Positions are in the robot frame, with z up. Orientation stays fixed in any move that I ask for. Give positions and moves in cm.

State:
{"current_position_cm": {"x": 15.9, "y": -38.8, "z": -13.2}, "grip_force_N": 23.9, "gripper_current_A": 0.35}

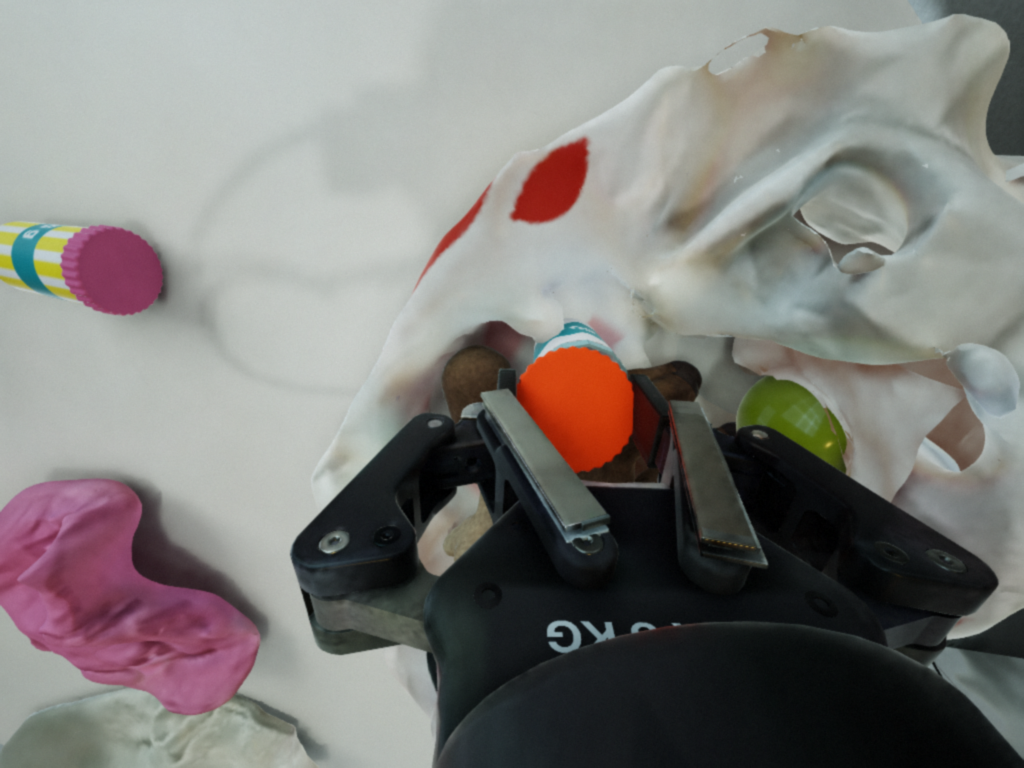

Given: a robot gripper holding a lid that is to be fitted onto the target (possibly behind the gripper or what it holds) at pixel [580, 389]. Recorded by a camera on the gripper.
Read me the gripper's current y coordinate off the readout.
-38.8 cm

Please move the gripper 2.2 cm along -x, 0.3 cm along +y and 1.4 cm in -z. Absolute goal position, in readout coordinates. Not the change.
{"x": 13.7, "y": -38.5, "z": -14.6}

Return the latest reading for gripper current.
0.35 A
